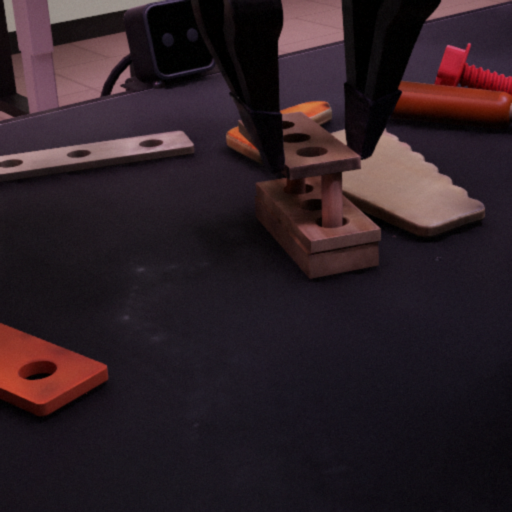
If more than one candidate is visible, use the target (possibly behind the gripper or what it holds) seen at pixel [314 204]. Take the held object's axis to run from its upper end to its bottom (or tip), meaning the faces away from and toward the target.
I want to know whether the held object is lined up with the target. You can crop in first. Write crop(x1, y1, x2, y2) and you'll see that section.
crop(150, 100, 430, 380)
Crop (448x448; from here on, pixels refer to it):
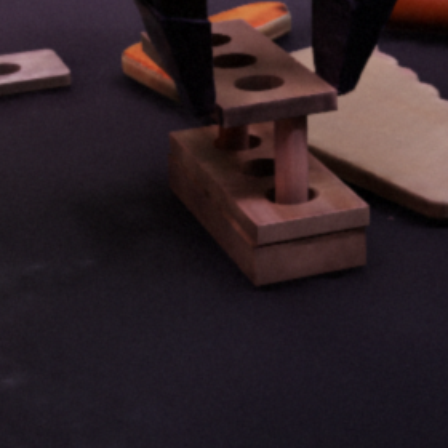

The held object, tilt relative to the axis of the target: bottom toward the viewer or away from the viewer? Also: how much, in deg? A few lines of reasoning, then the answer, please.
If it were straight, the held object would be seen about 71° from end-on
It's seen about 72° from end-on
Its upper end leans 72 - 71 = 1° away from the viewer, so its bottom points toward the viewer
So: toward, 1°

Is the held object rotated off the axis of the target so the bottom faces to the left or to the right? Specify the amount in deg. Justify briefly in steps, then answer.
Bottom at (233, 79)
10 mm back along its center line: (231, 41)
If it were straight, that would be at (232, 41)
The difference has a component of 0.3 px to the left
At about 3.98 px/mm, that's 0.3 / 3.98 = 0.1 mm
Its upper end leans asin(0.1 / 10) = 1° that way, so its bottom points to the right
So: right, 1°

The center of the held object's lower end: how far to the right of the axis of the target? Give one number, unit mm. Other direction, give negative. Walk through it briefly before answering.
Bottom at (233, 79), target at (263, 166)
Gap along the axis ≈ 21.7 mm
Pushed straight on, it lands at (237, 158)
Its miss has a component of 25.8 px to the left
Scale that way ≈ 3.9 px/mm
Offset = 25.8 / 3.9 = 6.6 mm
So: -6.6

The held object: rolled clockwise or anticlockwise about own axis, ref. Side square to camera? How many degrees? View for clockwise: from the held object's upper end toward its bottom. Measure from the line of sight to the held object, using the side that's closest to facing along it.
anticlockwise, 18°

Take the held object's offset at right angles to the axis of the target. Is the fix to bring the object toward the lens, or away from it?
Toward the lens, 6.2 mm.

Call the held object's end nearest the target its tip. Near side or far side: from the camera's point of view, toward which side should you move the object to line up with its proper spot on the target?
Near side

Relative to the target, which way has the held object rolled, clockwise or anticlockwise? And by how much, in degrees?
clockwise, 1°

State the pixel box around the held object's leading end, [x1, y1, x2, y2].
[141, 36, 337, 129]

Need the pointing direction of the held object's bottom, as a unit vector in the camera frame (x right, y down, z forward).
[0.06, 0.92, 0.39]
